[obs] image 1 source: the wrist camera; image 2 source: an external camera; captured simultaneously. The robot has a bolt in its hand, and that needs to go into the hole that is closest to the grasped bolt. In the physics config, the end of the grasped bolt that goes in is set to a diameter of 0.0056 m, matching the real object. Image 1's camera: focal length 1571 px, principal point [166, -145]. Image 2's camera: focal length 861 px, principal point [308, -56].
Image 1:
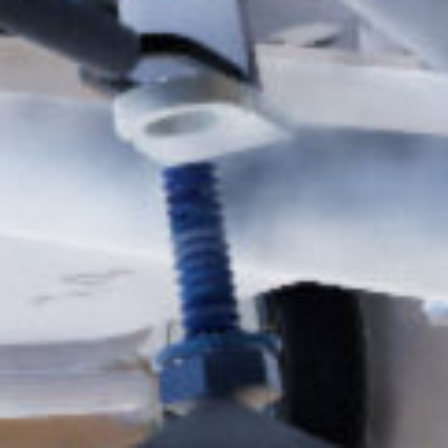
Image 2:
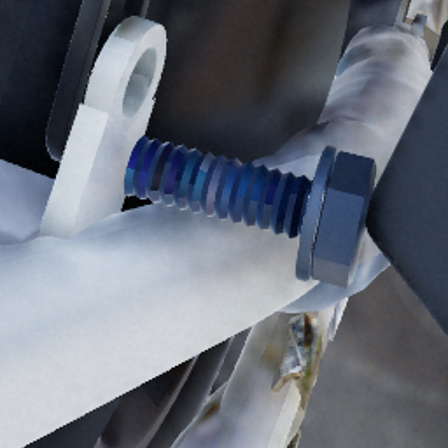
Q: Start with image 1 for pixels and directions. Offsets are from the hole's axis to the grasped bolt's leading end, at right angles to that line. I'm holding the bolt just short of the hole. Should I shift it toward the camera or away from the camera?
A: I should shift it toward the camera.
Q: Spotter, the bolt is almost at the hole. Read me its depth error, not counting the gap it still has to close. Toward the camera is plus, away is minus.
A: -7.4 mm
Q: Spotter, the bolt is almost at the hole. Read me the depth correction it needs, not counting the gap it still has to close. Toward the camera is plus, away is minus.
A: +7.4 mm
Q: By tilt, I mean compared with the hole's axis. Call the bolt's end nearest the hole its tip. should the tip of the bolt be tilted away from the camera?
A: no
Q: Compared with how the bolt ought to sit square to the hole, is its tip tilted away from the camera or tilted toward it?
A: Away from the camera
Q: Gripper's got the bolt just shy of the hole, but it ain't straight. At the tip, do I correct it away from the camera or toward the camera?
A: Toward
